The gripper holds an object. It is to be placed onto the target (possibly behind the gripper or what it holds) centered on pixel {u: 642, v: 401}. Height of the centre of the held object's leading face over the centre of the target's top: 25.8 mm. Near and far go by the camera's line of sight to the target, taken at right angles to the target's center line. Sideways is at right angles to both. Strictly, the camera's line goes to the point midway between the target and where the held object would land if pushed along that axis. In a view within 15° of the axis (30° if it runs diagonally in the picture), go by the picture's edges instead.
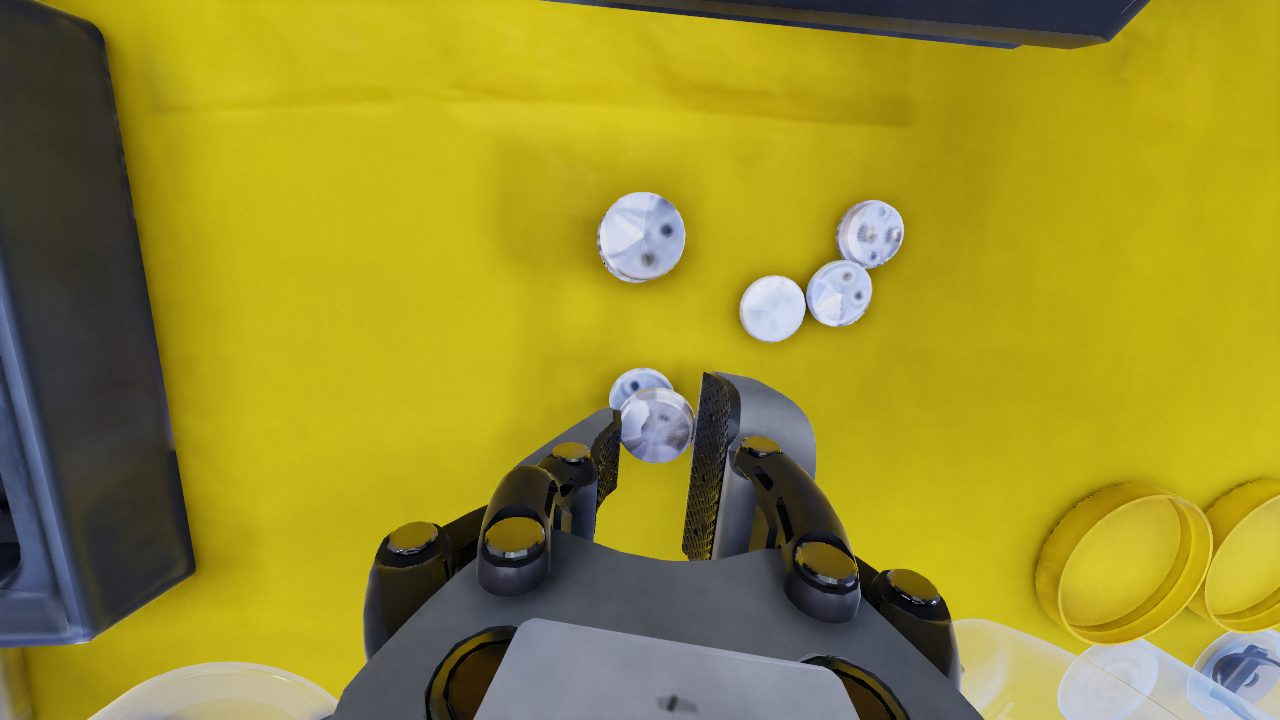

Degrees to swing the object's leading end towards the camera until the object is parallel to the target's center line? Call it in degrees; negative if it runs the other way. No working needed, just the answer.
-2.0

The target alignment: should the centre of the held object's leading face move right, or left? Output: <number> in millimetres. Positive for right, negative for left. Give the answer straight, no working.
-1.5

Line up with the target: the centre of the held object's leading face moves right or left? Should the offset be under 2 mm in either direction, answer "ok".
ok

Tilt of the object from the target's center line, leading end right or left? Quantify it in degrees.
right, 10.2°

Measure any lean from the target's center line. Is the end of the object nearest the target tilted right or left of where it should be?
right

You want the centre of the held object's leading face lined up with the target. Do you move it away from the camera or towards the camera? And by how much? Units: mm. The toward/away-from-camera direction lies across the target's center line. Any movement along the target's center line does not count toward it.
away, 0.4 mm
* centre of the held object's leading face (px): (656, 422)
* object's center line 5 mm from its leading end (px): (656, 429)
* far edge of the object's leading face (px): (669, 454)
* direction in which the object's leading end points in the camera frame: [0.03, -0.31, 0.95]
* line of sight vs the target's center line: 19.5°
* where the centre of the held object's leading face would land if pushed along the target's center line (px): (645, 399)
